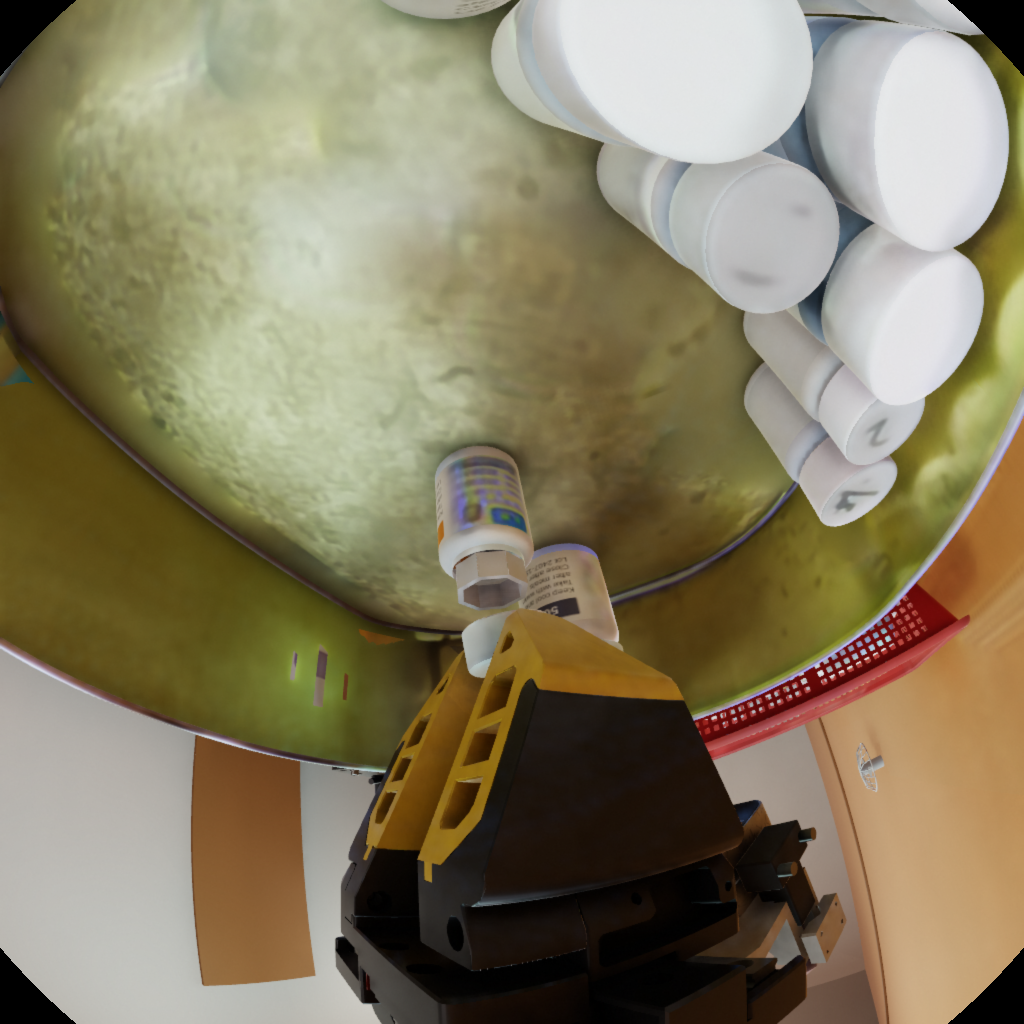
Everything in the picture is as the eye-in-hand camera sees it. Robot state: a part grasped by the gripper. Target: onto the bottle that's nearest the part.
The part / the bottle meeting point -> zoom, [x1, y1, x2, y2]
[430, 540, 560, 670]
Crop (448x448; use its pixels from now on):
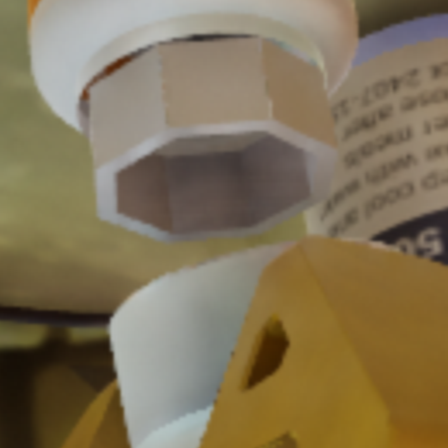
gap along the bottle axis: 5.1 mm
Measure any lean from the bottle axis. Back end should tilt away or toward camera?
toward
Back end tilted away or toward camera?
away
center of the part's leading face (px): (261,297)
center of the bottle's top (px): (213,186)
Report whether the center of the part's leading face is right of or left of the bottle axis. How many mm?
right, 2.4 mm
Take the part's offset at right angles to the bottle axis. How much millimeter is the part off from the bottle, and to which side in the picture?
2.4 mm to the right
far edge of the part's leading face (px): (265,341)
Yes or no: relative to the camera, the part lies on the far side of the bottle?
Yes
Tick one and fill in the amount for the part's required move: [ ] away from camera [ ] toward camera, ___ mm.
Toward camera, 9.7 mm
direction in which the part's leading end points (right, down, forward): [-0.21, -0.82, 0.53]
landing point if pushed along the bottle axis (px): (252,239)
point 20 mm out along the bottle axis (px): (248,439)
